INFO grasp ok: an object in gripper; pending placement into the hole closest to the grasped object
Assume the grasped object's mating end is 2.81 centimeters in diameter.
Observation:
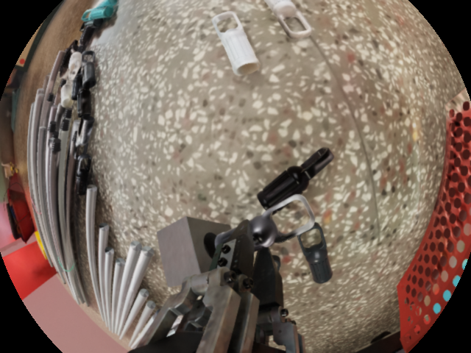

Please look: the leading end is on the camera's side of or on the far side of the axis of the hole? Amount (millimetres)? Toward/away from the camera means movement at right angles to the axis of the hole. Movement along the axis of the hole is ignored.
1.9 mm to the far side
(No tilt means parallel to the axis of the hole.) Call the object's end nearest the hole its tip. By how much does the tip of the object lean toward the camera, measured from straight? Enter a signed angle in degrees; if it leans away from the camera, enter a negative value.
-4°
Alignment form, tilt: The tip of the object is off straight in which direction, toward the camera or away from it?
The tip is off straight by 4° away from the camera.
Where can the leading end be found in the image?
(224, 247)
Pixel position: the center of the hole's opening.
(214, 246)
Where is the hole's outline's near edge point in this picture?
(205, 249)
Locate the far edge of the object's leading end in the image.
(232, 244)
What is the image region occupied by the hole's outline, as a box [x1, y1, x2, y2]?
[203, 232, 223, 260]
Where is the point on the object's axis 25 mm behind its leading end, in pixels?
(247, 238)
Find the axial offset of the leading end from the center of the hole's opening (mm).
8.6
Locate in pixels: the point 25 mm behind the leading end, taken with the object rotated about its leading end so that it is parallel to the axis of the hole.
(248, 238)
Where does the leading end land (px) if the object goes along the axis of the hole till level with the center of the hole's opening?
(217, 250)
